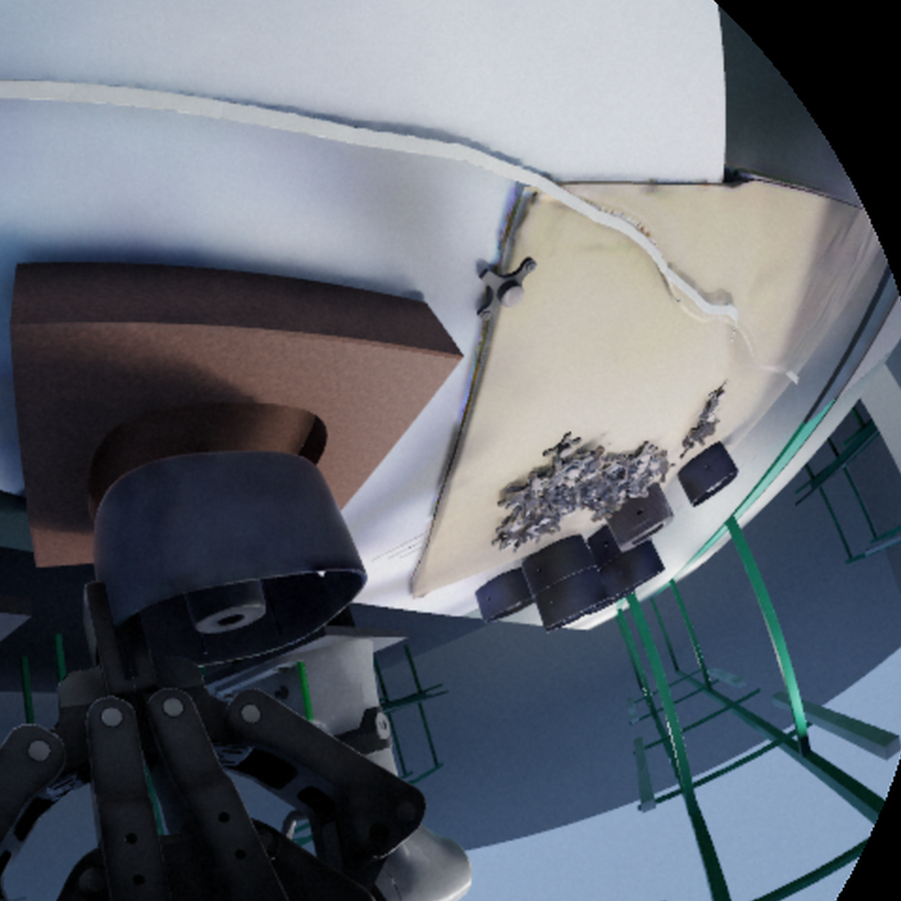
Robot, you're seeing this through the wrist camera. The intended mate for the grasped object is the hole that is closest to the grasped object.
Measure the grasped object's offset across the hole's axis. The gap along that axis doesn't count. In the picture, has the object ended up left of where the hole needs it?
Yes
